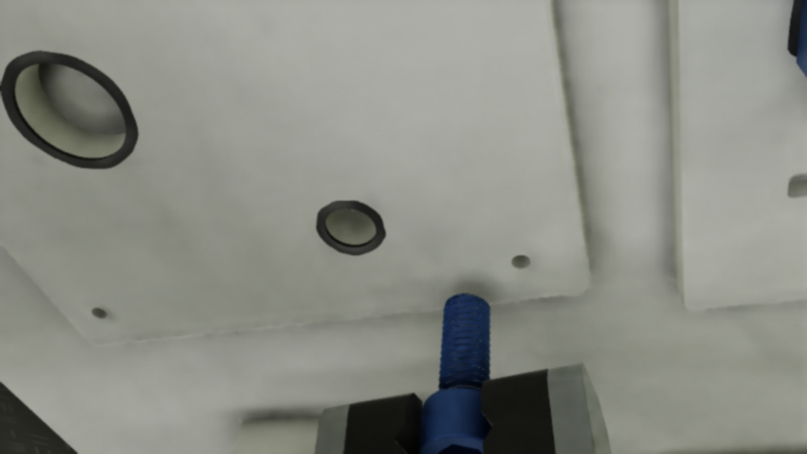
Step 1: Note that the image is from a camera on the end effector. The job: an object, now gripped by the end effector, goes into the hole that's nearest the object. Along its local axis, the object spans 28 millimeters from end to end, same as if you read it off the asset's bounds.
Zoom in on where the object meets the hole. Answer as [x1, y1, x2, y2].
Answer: [280, 60, 670, 450]
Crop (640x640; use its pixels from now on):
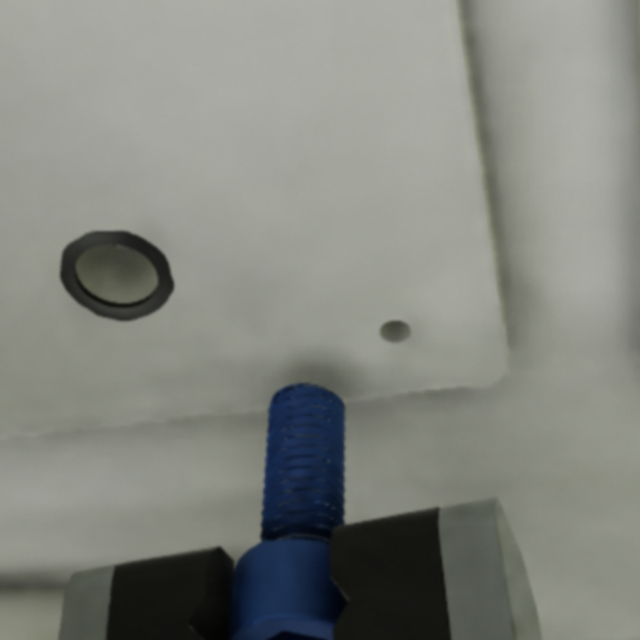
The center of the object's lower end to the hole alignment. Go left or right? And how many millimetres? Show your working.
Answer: Leading end at (306, 405), hole at (116, 276)
Gap along the axis ≈ 6.9 mm
Pushed straight in, it lands at (309, 359)
Its miss has a component of 203.1 px right
Scale that way ≈ 9.07 px/mm
Offset = 203.1 / 9.07 = 22.4 mm
Final answer: 22.4 mm left
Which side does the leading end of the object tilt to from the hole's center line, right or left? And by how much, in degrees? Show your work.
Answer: Leading end at (306, 405)
20 mm back along its center line: (301, 571)
If it were straight, that would be at (298, 564)
The difference has a component of 4.6 px right
At about 10.61 px/mm, that's 4.6 / 10.61 = 0.4 mm
Its rear end leans asin(0.4 / 20) = 1° that way, so its leading end points left
Final answer: 1 degree left
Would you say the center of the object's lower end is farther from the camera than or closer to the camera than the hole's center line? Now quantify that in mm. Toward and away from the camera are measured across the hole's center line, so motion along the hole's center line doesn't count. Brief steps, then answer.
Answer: Leading end at (306, 405), hole at (116, 276)
Gap along the axis ≈ 6.9 mm
Pushed straight in, it lands at (309, 359)
Its miss has a component of 52.8 px farther from the camera
Scale that way ≈ 6.54 px/mm
Offset = 52.8 / 6.54 = 8.1 mm
Final answer: 8.1 mm farther
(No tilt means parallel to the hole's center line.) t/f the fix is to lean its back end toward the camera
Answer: true
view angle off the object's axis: 52 degrees
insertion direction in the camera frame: [0.11, -0.66, 0.75]
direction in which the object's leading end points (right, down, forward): [0.10, -0.70, 0.70]
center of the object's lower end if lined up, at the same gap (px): (104, 320)
